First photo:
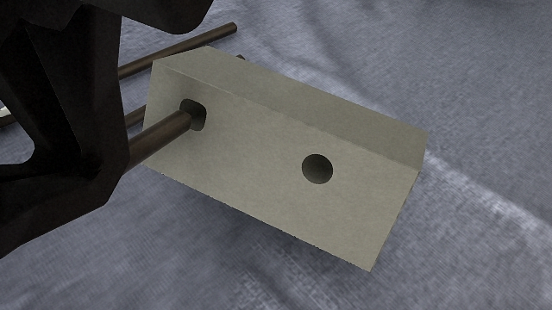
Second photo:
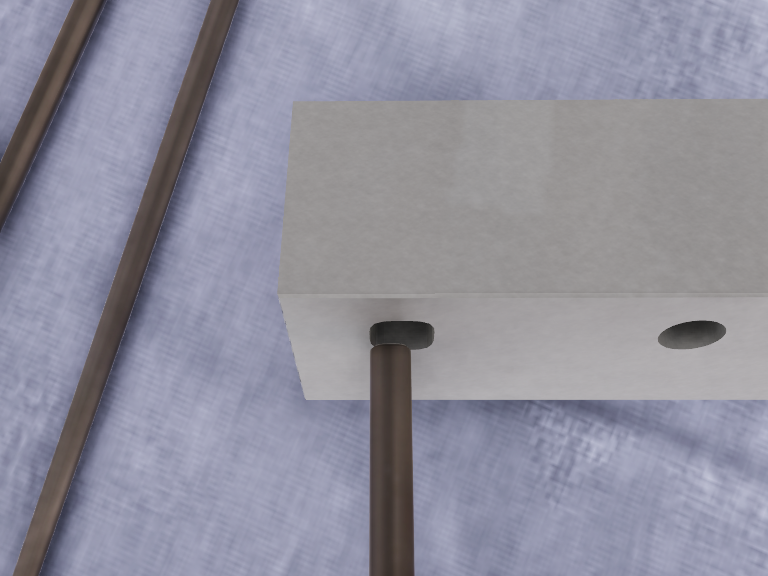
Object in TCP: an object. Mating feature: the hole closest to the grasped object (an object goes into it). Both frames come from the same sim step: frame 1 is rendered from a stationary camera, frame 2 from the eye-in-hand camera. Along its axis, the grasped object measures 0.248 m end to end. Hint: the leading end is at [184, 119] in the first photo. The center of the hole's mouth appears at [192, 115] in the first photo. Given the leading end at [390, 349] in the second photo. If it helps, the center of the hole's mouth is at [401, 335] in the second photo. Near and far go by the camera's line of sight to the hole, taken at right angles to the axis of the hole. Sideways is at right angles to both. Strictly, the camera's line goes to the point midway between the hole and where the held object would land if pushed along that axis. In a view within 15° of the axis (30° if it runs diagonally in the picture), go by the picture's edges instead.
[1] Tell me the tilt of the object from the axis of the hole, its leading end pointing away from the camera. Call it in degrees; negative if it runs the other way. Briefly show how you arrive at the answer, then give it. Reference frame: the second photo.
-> Leading end at [390, 349]
30 mm back along its center line: [391, 553]
If it were straight, that would be at [390, 550]
The difference has a component of 3.6 px away from the camera
At about 1.55 px/mm, that's 3.6 / 1.55 = 2.3 mm
Its rear end leans asin(2.3 / 30) = 4° that way, so its leading end points toward the camera
=> -4
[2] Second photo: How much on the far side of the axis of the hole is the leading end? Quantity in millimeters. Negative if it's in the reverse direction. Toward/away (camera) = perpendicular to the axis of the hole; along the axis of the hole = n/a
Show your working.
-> The second photo: leading end at [390, 349], hole at [401, 335]
The first photo: leading end at [184, 119], hole at [192, 115]
Let g be the gap along the axis, d the offset away from the second photo's camera, and s the offset to the right in the second photo
s ≈ -1.8 mm
In the second photo it looks 2.0 mm out along the axis: 0.9 g + 0.45 d = 2.0
In the first photo it looks 0.1 mm across the axis (down is positive): 0.7 d + 0.71 s = 0.1
Solving: g = 1.2 mm, d = 2.0 mm
=> 2.0
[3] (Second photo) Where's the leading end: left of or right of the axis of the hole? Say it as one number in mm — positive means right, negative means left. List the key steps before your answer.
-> Leading end at [390, 349], hole at [401, 335]
Gap along the axis ≈ 1.3 mm
Pushed straight in, it lands at [390, 341]
Its miss has a component of 11.5 px left
Scale that way ≈ 6.51 px/mm
Offset = 11.5 / 6.51 = 1.8 mm
=> -1.8
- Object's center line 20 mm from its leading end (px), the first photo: [146, 143]
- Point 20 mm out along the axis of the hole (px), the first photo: [155, 133]
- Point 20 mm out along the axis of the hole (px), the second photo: [402, 463]
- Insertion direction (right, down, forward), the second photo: [0.00, -0.87, 0.50]
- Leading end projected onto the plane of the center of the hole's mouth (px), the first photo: [186, 118]
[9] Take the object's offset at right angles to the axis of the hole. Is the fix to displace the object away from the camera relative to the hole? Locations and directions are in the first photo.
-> No
